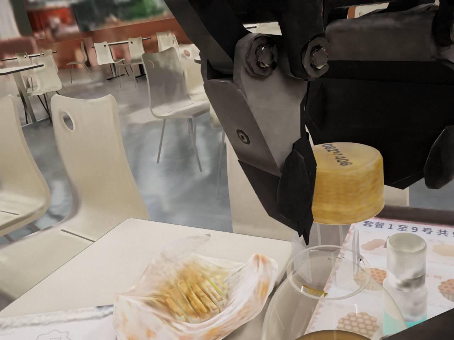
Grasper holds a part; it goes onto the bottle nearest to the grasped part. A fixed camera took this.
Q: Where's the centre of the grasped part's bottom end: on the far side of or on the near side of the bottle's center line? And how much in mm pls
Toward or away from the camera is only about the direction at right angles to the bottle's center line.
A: 2.4 mm to the near side
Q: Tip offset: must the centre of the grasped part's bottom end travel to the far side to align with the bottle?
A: Yes
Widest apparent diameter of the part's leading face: 92 px
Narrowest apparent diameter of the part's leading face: 40 px
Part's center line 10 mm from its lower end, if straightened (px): x=335, y=176
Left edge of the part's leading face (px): x=292, y=205
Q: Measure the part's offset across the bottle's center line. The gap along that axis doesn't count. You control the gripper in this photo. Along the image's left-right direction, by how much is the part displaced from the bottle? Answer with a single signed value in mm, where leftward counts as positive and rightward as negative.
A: -4.8 mm
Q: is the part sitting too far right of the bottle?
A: yes
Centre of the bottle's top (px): x=324, y=234
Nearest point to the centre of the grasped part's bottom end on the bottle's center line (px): x=322, y=200
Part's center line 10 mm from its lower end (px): x=335, y=175
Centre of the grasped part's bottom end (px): x=337, y=203
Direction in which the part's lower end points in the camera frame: [0.15, 0.93, 0.35]
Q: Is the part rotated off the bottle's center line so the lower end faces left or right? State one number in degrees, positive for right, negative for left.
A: 0
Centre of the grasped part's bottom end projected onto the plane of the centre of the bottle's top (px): x=339, y=238
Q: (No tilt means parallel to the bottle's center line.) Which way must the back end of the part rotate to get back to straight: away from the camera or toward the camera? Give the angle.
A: Toward the camera, 3°
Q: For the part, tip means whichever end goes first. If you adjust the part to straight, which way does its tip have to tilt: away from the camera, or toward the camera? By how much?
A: Away from the camera, 3 degrees
